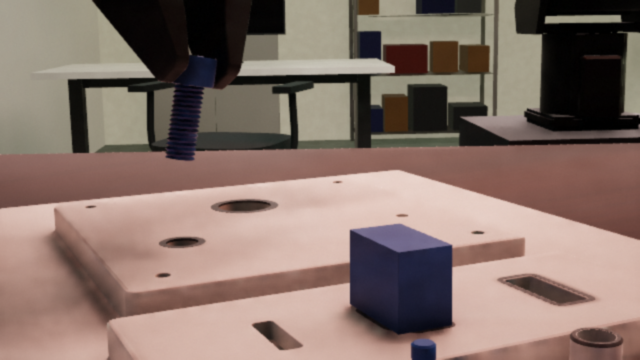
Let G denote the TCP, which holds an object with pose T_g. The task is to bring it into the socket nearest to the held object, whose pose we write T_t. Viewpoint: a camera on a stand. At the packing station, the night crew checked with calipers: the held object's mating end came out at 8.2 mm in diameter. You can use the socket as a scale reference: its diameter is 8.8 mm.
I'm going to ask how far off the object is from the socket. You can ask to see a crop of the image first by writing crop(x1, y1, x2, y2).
crop(30, 0, 310, 280)
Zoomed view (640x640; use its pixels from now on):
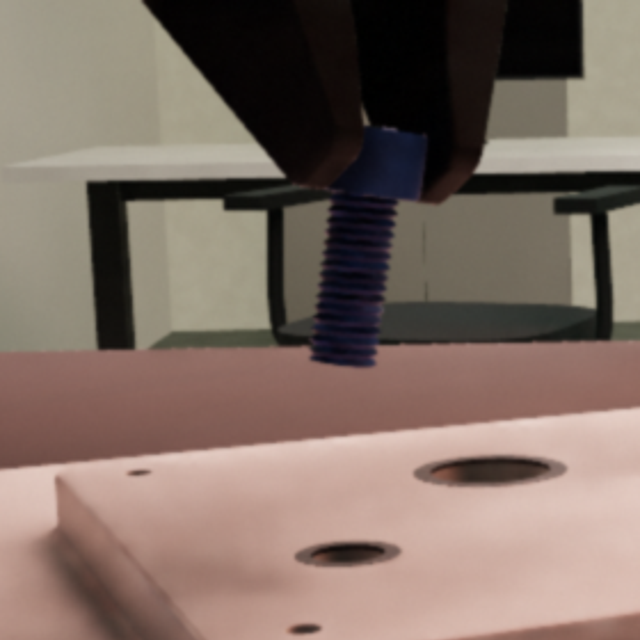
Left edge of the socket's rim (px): (310, 555)
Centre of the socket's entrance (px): (348, 553)
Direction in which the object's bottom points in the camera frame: [-0.14, 0.98, 0.10]

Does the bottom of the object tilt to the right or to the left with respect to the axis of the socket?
Left

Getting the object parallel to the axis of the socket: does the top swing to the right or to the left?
Left
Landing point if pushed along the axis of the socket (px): (350, 553)
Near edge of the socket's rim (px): (348, 562)
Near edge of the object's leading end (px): (342, 366)

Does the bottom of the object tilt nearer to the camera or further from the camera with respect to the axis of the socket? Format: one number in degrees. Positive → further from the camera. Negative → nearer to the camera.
-3
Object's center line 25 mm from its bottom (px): (368, 150)
